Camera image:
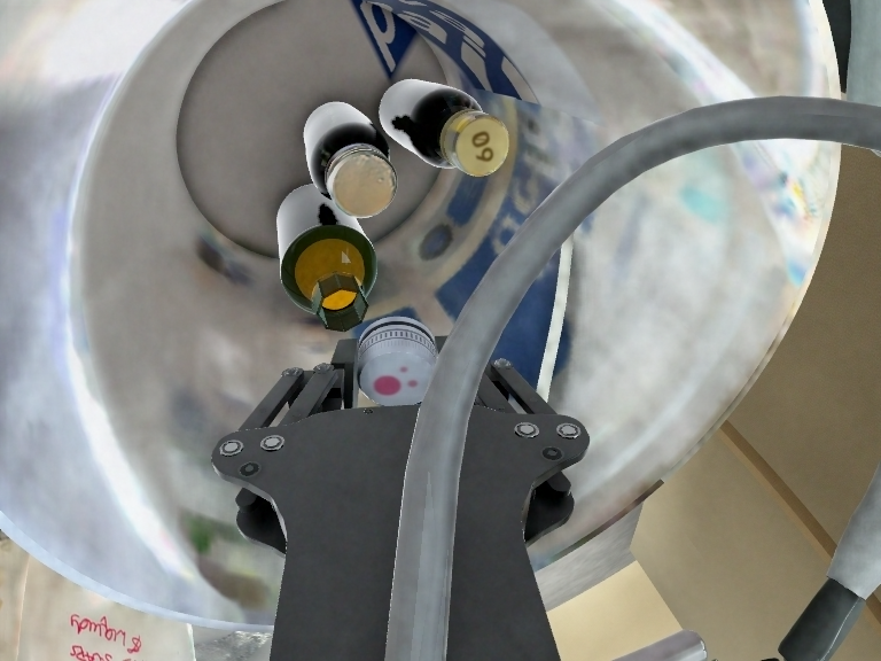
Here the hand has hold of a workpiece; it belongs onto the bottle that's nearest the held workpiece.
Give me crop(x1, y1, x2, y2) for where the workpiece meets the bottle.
crop(250, 210, 470, 430)
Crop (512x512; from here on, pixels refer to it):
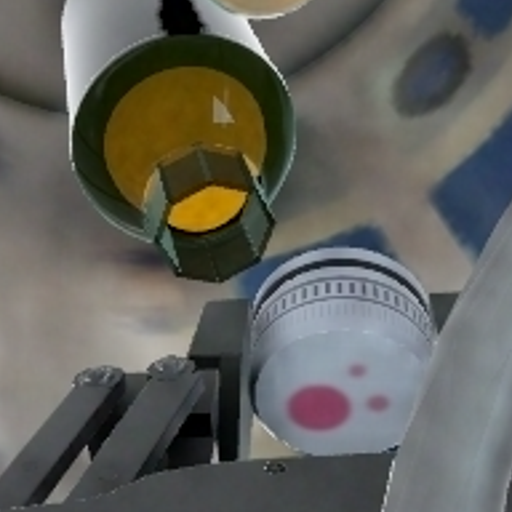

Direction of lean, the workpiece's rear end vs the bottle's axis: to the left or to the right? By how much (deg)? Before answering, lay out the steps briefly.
Leading end at (341, 319)
10 mm back along its center line: (342, 360)
If it were straight, that would be at (358, 358)
The difference has a component of 16.2 px to the left
At about 6.4 px/mm, that's 16.2 / 6.4 = 2.5 mm
Its rear end leans asin(2.5 / 10) = 14° that way, so its leading end points to the right
Answer: Left, 14°

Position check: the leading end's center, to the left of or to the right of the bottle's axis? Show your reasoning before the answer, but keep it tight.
Leading end at (341, 319), bottle at (215, 233)
Gap along the axis ≈ 34.6 mm
Pushed straight on, it lands at (291, 210)
Its miss has a component of 79.4 px to the right
Scale that way ≈ 5.28 px/mm
Offset = 79.4 / 5.28 = 15.0 mm
Answer: Right

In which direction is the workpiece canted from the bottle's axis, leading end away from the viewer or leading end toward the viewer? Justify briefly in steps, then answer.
If it were straight, the workpiece would be seen about 41° from end-on
It's seen about 39° from end-on
Its rear end leans 41 - 39 = 2° toward the viewer, so its leading end points away from the viewer
Answer: Away
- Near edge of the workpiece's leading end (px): (317, 249)
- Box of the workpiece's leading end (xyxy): [252, 246, 429, 385]
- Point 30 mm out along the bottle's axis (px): (246, 329)
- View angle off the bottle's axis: 34°
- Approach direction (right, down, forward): [-0.35, -0.57, 0.75]
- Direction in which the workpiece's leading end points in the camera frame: [-0.09, -0.60, 0.79]
